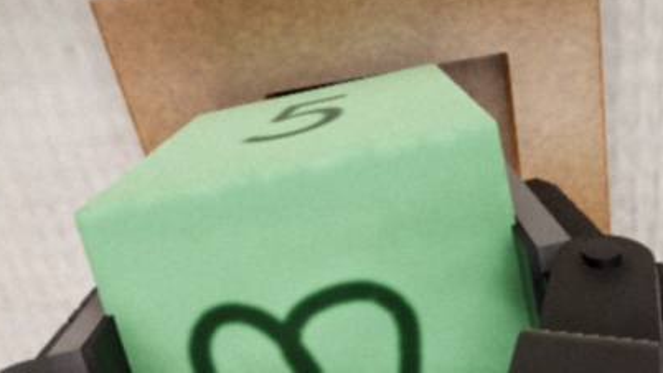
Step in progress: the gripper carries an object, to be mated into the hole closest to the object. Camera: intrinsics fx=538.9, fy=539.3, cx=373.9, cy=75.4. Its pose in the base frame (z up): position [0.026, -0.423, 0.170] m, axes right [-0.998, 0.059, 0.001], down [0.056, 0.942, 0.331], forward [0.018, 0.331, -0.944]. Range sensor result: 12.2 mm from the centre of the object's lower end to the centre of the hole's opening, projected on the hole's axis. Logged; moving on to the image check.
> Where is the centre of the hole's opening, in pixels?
x=404, y=180
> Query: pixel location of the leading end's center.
x=343, y=200
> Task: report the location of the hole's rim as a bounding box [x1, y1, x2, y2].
[263, 51, 530, 288]
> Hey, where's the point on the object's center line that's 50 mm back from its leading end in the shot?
x=336, y=302
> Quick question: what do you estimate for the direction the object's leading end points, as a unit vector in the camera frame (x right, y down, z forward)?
[-0.03, -0.16, 0.99]
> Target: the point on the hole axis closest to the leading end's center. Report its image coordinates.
x=406, y=202
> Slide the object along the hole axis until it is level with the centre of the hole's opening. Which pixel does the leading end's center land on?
x=345, y=178
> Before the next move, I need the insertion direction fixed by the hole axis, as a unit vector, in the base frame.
[0.00, 0.00, -1.00]
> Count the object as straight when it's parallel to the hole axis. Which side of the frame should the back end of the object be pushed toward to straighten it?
Left
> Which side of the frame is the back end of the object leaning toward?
Right
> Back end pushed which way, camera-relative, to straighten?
Away from the camera.
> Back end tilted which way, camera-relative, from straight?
Toward the camera.
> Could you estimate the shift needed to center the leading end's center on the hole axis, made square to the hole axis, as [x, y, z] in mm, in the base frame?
[-17.8, 1.6, 0.0]
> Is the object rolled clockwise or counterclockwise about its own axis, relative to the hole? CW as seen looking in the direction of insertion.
Counterclockwise
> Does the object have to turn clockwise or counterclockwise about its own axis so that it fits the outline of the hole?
Clockwise
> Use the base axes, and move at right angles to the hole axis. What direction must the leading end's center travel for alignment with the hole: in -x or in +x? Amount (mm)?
-x, 17.8 mm
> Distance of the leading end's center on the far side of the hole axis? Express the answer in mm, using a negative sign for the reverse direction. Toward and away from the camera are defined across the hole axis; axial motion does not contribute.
-0.7
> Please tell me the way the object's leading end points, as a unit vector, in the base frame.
[0.04, 0.18, -0.98]
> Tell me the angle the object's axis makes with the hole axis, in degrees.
10.6°
